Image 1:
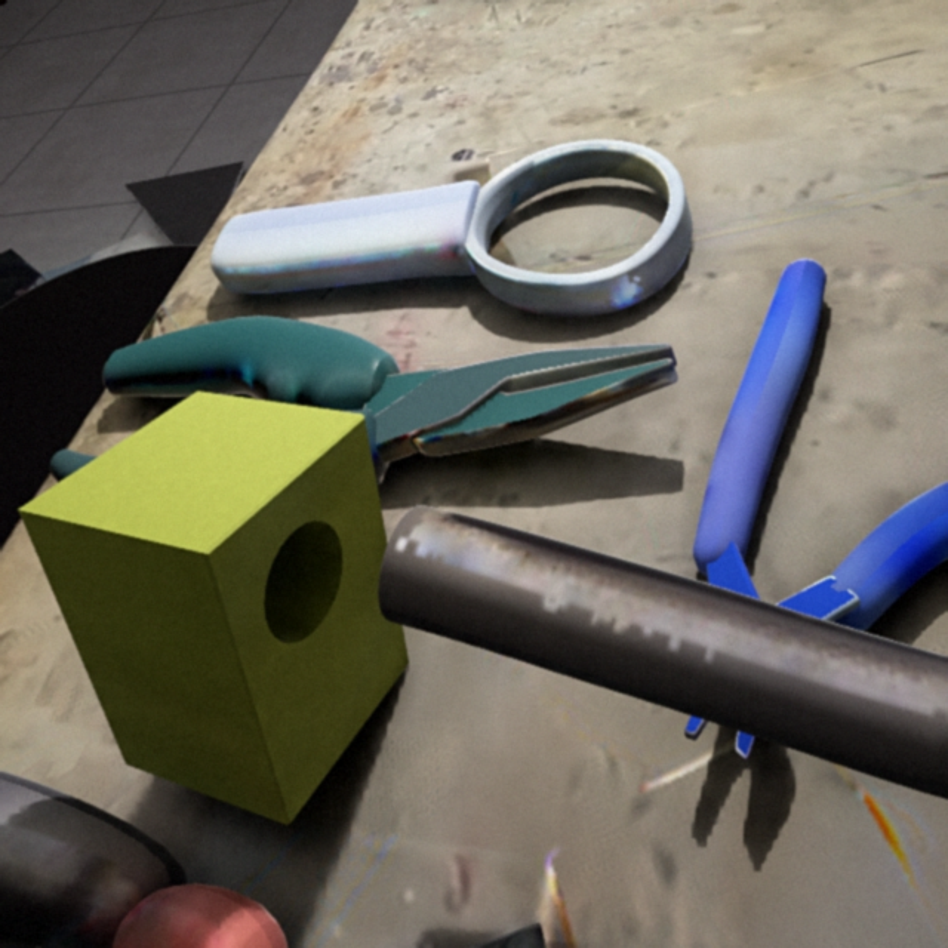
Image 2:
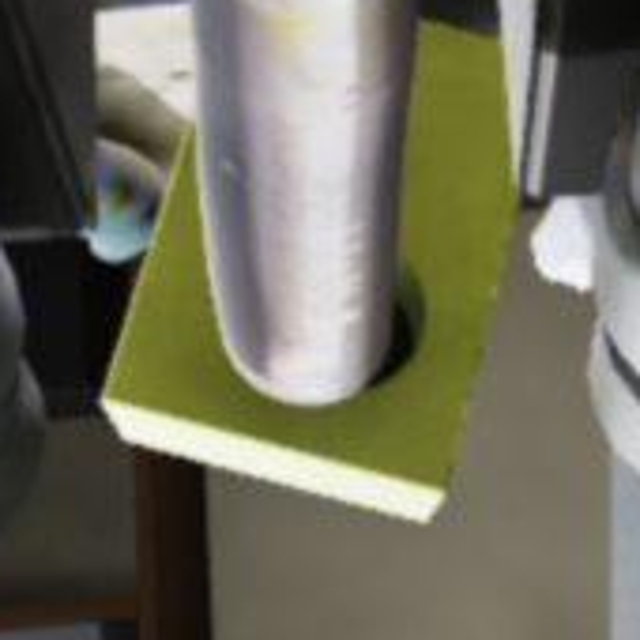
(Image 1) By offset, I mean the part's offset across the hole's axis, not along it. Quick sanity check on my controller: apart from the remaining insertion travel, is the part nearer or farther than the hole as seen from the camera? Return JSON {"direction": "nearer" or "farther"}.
{"direction": "nearer"}

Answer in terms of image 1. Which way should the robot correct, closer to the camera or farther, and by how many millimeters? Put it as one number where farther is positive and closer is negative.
+2.6 mm

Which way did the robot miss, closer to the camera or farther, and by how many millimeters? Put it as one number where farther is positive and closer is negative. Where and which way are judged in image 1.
-2.6 mm

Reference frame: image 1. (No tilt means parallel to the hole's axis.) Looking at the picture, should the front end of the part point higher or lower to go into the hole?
lower

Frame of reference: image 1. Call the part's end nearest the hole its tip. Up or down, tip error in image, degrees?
Up 4°

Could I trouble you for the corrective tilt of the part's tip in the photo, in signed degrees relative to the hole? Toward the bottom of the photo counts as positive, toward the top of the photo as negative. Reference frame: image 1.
+4°

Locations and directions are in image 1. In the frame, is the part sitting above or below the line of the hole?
Above

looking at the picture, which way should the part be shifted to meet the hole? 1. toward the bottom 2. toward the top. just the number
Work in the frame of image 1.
1

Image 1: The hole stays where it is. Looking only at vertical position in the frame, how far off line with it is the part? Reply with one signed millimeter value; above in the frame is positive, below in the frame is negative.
+6.2 mm

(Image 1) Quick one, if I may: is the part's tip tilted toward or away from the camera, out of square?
Toward

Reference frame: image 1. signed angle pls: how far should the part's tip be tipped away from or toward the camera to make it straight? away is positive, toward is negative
+9°

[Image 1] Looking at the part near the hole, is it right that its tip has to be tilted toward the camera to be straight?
No
